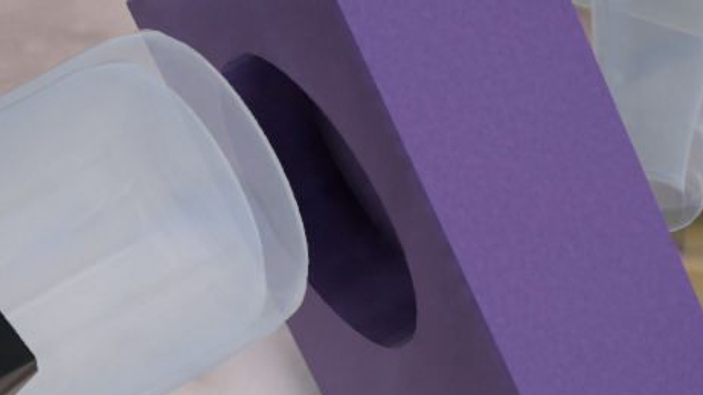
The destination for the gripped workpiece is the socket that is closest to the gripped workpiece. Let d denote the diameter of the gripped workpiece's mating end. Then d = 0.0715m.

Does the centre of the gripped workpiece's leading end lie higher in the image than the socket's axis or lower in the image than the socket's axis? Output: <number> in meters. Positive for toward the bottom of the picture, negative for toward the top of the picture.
-0.0163
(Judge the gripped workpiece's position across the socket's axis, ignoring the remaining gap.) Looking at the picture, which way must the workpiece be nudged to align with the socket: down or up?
Down
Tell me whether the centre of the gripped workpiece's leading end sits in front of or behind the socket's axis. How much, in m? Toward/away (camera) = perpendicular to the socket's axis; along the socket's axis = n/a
0.0015 m behind
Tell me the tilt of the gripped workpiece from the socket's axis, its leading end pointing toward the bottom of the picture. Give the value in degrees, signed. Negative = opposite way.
1.0
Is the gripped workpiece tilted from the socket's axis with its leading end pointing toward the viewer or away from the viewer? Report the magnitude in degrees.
3.9° away
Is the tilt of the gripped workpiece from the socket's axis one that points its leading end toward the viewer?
No
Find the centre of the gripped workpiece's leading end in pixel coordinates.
(221, 170)
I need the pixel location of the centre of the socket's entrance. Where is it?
(314, 203)
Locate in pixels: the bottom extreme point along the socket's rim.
(399, 348)
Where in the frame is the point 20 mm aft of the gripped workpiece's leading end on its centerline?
(143, 212)
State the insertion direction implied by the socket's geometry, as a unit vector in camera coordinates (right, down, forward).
[0.80, -0.49, 0.35]
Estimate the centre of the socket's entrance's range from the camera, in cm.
37.7 cm
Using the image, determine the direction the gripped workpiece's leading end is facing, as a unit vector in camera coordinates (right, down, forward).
[0.79, -0.46, 0.41]
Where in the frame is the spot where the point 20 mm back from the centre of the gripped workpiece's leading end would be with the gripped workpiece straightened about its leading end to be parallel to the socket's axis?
(143, 215)
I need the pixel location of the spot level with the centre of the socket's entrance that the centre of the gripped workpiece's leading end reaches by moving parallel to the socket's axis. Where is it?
(274, 139)
